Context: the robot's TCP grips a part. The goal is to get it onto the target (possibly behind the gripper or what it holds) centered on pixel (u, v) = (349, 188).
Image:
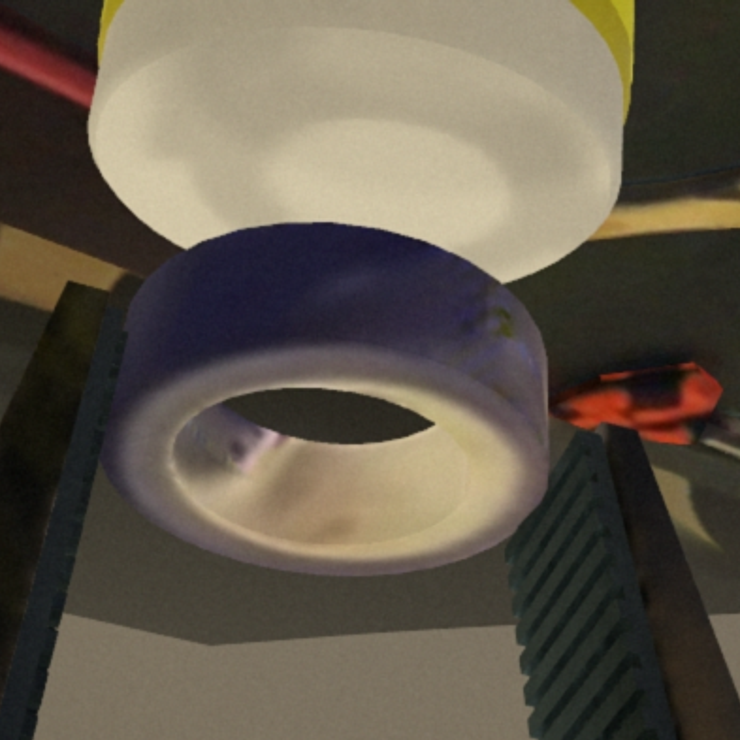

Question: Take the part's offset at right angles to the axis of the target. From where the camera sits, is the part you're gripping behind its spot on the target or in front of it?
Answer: In front

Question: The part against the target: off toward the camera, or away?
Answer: toward the camera

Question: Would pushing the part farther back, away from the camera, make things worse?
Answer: No

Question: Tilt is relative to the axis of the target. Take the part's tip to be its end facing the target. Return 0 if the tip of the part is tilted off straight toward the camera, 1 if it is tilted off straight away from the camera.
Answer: 1

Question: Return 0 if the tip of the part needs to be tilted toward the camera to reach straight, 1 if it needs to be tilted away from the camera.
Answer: 0

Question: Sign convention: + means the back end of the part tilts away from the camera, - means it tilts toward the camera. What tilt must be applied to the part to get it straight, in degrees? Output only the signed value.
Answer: +15
